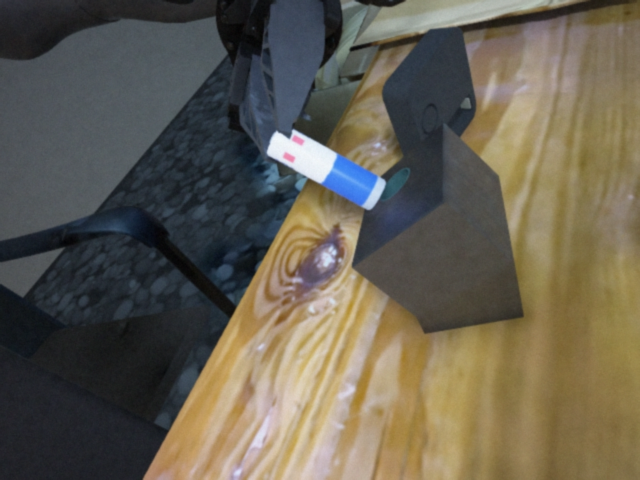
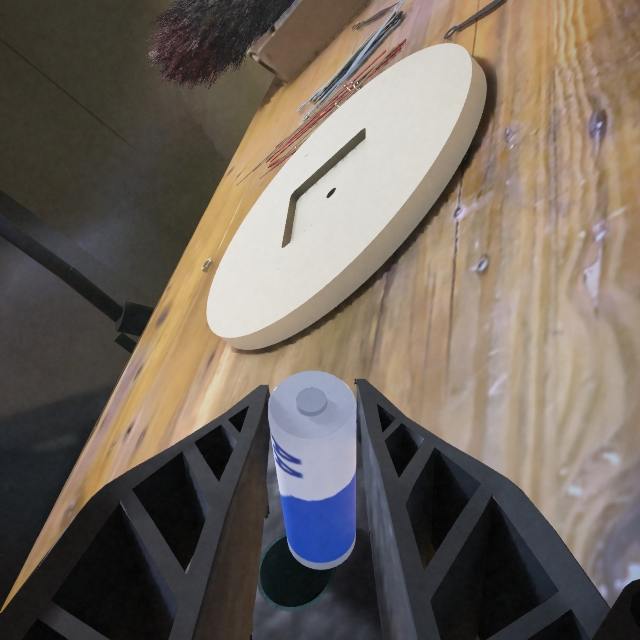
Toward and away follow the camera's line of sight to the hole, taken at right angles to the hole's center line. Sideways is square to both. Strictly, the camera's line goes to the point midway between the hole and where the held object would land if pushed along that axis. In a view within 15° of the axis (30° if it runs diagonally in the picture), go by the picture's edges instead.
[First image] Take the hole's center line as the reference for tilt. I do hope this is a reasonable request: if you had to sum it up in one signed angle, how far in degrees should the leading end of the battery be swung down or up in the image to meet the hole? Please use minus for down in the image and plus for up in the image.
-11.3°
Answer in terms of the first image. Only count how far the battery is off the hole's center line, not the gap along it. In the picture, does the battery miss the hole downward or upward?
It misses downward in the picture.
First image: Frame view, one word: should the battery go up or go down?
up
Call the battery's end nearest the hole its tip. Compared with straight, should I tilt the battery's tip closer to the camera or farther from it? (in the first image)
Farther from the camera.
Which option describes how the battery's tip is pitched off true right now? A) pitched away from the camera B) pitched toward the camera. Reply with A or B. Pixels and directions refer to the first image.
B
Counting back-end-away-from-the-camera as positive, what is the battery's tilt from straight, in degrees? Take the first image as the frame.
8.9 degrees
